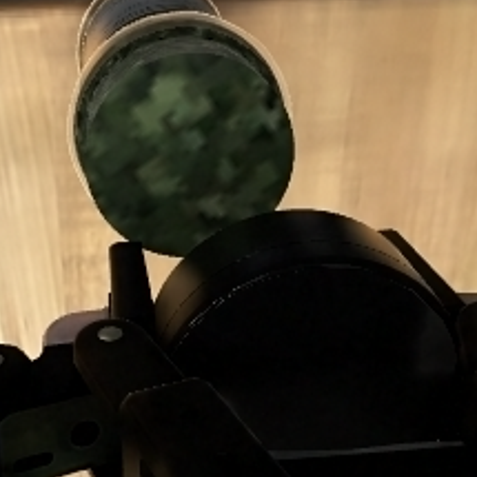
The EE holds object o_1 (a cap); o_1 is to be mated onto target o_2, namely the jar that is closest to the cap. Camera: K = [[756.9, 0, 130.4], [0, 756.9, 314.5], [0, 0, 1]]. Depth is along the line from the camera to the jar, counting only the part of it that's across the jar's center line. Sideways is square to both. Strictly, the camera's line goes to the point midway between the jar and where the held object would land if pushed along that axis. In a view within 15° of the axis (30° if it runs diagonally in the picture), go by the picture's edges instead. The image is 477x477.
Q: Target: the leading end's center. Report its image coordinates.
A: [283, 337]
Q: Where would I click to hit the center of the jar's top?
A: [190, 161]
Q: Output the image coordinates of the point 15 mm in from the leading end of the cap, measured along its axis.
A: [302, 384]
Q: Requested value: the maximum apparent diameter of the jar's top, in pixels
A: 214 px
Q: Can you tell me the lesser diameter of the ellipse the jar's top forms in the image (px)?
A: 201 px
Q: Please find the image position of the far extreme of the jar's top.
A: [225, 250]
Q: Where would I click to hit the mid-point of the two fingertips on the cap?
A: [248, 270]
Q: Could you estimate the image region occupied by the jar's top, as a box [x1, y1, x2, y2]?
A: [84, 52, 294, 257]
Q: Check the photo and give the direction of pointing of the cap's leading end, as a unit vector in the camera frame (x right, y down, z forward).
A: [-0.04, -0.49, 0.87]
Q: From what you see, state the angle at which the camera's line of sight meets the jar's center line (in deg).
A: 18.9°
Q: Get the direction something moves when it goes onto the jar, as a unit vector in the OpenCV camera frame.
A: [-0.04, -0.49, 0.87]
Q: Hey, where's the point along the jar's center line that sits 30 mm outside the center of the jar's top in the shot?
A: [210, 219]
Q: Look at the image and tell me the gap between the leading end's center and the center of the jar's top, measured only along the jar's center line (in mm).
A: 27.3 mm
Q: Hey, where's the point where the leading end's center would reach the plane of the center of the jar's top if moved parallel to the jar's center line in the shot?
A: [255, 271]
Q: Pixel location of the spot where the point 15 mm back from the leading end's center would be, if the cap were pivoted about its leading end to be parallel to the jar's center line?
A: [303, 384]
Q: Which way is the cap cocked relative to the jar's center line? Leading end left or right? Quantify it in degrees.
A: right, 0.2°
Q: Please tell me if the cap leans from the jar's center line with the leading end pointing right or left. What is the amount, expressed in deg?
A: right, 0.2°
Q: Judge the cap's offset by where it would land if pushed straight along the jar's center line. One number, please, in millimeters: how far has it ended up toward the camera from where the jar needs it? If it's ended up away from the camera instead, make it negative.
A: -28.1 mm
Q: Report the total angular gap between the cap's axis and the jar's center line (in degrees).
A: 0.3°
